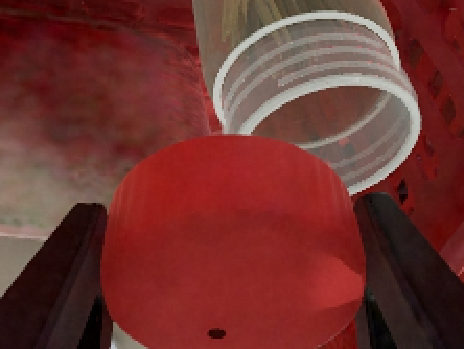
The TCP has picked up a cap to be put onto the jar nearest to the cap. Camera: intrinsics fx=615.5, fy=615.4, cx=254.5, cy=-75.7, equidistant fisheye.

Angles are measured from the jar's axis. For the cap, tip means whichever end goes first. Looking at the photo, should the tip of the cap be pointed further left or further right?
It should be pointed further left.
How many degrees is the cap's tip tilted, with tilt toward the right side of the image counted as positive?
4°
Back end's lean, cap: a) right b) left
b
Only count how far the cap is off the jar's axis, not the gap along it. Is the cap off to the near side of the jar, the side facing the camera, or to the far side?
far
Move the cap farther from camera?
No
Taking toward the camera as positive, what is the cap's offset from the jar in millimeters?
-6.2 mm
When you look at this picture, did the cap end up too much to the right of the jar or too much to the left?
left
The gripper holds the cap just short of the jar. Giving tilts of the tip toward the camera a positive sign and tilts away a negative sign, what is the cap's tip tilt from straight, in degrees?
-14°
